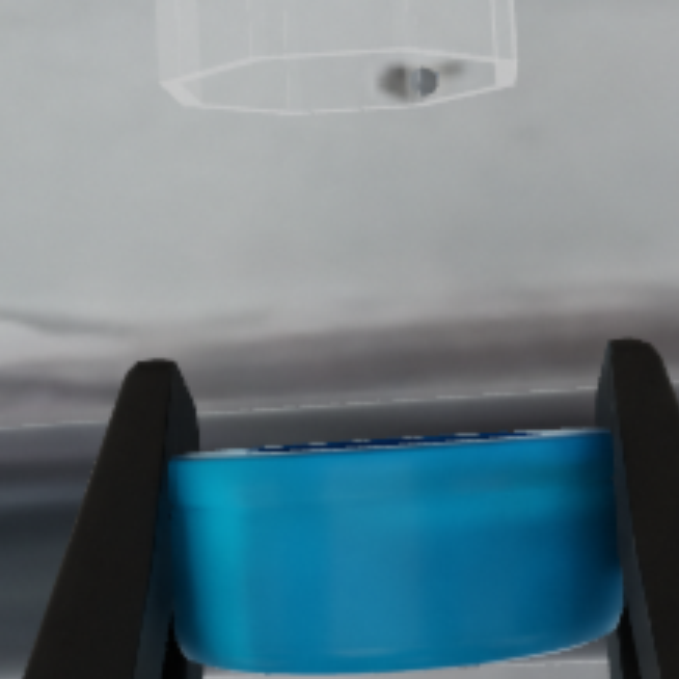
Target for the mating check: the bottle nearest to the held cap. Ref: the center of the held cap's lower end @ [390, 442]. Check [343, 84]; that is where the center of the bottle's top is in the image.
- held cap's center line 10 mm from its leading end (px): [398, 581]
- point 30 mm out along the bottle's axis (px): [366, 499]
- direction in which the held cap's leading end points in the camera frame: [-0.06, -0.99, 0.13]
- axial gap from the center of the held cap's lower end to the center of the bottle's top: 2.62 cm
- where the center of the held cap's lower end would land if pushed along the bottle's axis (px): [370, 89]
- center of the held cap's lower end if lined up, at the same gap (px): [363, 445]
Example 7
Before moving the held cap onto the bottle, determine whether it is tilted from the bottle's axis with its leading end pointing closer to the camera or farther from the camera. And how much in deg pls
farther, 0.6 degrees
